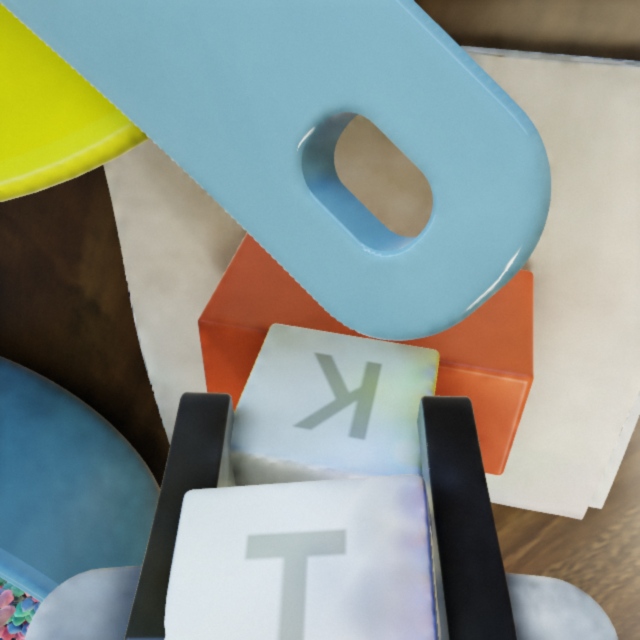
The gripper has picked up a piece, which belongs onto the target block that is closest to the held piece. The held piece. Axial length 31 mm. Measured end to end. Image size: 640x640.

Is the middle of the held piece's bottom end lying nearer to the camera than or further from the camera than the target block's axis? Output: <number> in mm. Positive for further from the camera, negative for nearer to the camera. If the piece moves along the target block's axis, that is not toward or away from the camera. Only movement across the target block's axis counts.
-11
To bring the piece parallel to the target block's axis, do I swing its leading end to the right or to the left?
Right
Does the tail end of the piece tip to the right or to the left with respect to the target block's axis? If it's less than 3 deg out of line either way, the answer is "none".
Right
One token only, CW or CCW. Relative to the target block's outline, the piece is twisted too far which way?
CCW
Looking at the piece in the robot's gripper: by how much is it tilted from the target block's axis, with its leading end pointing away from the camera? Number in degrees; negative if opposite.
-5
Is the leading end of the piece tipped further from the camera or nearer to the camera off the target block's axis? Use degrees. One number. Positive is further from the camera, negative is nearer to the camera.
-5
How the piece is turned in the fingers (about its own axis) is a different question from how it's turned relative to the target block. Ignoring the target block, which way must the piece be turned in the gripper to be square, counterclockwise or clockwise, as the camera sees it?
It must be turned clockwise in the gripper.
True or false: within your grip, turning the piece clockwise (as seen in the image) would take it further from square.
False
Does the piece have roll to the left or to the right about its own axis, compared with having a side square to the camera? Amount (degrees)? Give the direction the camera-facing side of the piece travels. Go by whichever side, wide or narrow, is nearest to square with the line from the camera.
12 deg left
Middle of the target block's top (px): [316, 524]
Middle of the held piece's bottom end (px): [322, 532]
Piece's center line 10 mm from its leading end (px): [320, 608]
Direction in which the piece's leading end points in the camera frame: [0.03, -0.75, 0.67]
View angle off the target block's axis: 59 deg
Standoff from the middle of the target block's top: 8 mm
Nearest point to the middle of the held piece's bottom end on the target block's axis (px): [304, 569]
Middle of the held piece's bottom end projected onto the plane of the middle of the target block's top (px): [334, 485]
